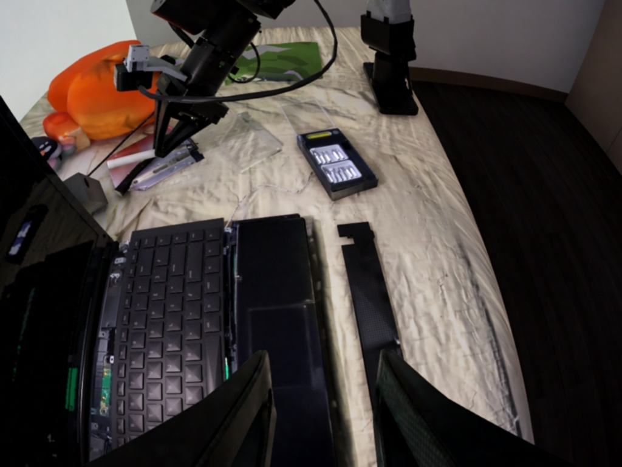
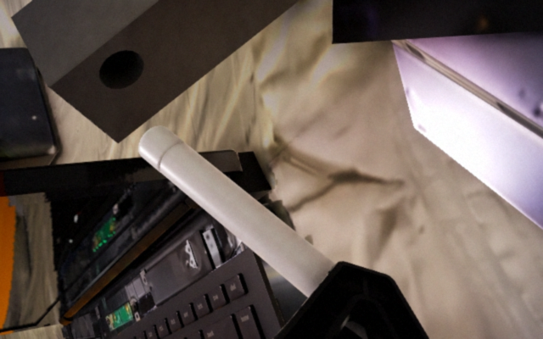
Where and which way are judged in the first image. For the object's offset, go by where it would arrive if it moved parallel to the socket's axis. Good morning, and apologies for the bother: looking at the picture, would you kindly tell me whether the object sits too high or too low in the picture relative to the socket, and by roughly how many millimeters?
Too high, by 6.9 mm
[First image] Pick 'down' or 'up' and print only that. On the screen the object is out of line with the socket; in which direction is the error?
up
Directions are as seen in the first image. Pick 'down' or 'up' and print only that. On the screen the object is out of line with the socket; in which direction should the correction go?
down
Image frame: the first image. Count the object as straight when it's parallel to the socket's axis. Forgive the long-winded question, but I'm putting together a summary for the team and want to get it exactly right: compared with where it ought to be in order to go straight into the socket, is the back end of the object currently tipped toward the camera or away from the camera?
Away
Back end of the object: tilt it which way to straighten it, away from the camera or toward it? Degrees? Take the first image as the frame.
Toward the camera, 11°
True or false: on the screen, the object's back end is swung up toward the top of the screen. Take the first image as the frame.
False
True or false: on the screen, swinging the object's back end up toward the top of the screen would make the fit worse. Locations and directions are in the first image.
False
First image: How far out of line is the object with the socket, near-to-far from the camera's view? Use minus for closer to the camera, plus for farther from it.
-1.2 mm
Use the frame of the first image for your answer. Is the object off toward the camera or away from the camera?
toward the camera
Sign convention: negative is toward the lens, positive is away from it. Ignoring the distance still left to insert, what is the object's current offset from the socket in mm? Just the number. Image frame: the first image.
-1.2
